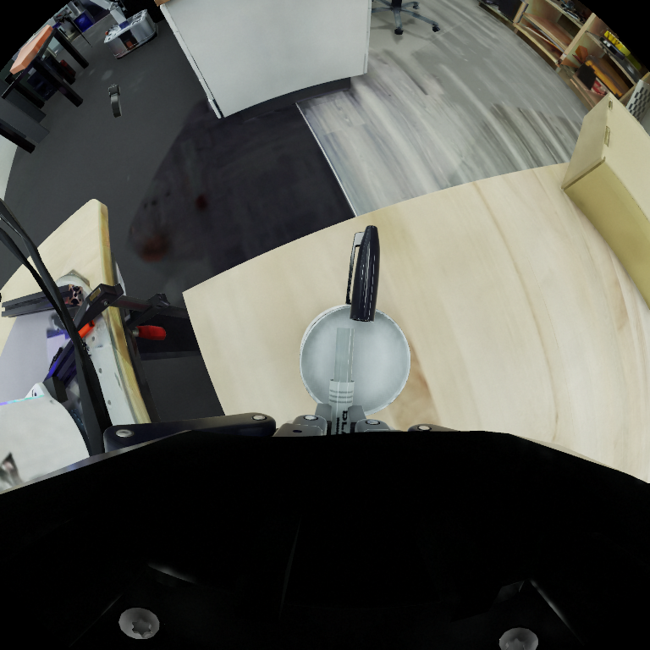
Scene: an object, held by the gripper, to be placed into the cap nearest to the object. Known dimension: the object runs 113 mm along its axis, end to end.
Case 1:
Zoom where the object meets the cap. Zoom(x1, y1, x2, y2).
zoom(270, 280, 380, 390)
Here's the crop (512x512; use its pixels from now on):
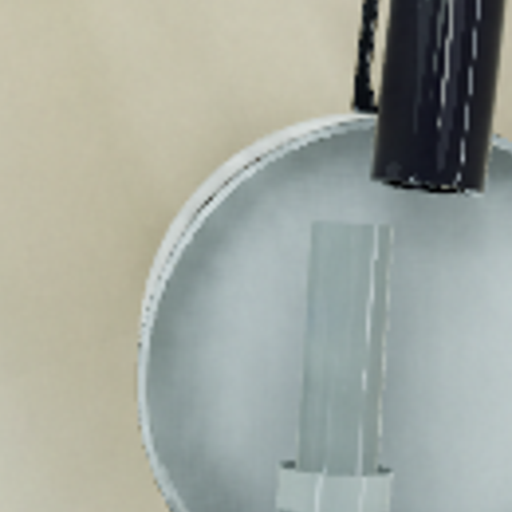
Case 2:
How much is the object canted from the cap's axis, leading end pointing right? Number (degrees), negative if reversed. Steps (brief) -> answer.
Leading end at (351,225)
20 mm back along its center line: (340,408)
If it were straight, that would be at (327,407)
The difference has a component of 13.0 px right
At about 9.18 px/mm, that's 13.0 / 9.18 = 1.4 mm
Its rear end leans asin(1.4 / 20) = 4° that way, so its leading end points left
Answer: -4
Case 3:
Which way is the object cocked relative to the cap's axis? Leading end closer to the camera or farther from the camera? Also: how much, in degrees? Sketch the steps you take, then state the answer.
If it were straight, the object would be seen about 88° from end-on
It's seen about 87° from end-on
Its rear end leans 88 - 87 = 1° closer to the camera, so its leading end points farther from the camera
Answer: farther, 1°
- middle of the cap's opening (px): (426,188)
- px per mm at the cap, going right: 9.1
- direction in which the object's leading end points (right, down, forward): [0.06, -1.00, 0.06]
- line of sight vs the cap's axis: 86°
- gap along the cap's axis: 5.1 mm
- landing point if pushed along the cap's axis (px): (357,179)
